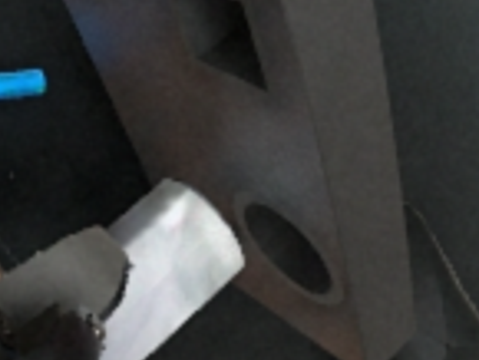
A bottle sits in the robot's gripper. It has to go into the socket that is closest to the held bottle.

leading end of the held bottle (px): (207, 218)
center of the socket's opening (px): (286, 249)
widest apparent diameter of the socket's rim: 121 px
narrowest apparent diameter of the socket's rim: 42 px
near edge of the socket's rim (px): (305, 236)
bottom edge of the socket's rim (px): (327, 294)
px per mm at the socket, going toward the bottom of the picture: 3.8
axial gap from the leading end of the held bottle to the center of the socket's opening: 10.8 mm
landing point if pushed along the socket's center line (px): (236, 192)
